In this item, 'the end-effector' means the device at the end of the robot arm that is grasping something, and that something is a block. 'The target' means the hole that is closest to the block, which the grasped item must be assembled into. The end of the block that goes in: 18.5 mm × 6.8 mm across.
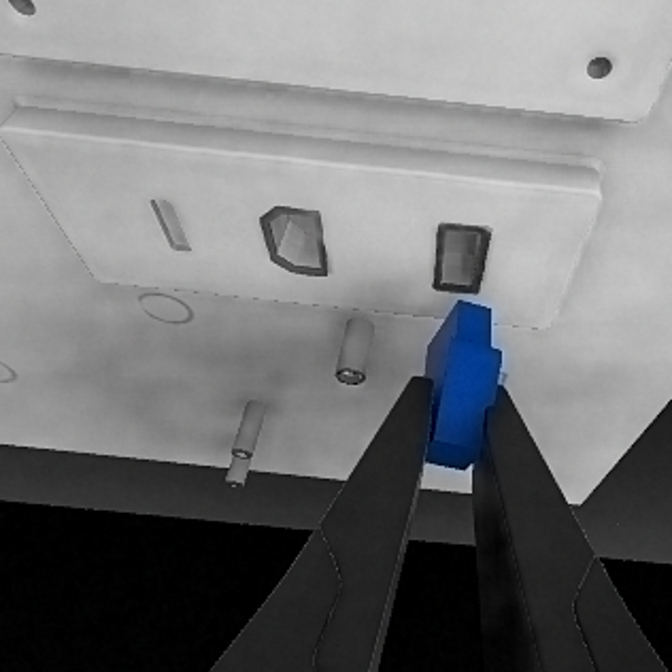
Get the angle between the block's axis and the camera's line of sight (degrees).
56 deg

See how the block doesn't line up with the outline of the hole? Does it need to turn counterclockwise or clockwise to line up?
counterclockwise

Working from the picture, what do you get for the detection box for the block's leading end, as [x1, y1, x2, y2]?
[427, 299, 491, 354]

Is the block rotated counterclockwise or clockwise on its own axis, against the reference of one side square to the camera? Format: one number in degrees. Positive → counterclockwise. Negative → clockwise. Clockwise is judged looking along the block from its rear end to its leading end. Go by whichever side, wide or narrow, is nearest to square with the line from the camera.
-19

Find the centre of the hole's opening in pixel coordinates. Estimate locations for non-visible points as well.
[460, 261]

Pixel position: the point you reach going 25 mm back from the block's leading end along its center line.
[450, 449]

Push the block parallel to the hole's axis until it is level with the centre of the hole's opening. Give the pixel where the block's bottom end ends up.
[462, 260]

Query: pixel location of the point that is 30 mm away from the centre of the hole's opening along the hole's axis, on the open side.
[450, 383]

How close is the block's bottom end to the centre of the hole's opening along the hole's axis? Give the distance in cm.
1.8 cm

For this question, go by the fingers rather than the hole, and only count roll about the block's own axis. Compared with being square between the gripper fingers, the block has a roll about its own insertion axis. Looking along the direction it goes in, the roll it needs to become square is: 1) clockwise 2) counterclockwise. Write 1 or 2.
2

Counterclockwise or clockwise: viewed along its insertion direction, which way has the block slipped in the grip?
It has slipped clockwise in the grip.

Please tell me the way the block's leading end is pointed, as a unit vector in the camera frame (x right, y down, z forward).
[0.07, -0.74, 0.67]

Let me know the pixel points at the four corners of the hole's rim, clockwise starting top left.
[446, 230], [482, 234], [472, 288], [440, 285]

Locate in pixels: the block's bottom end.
[457, 328]
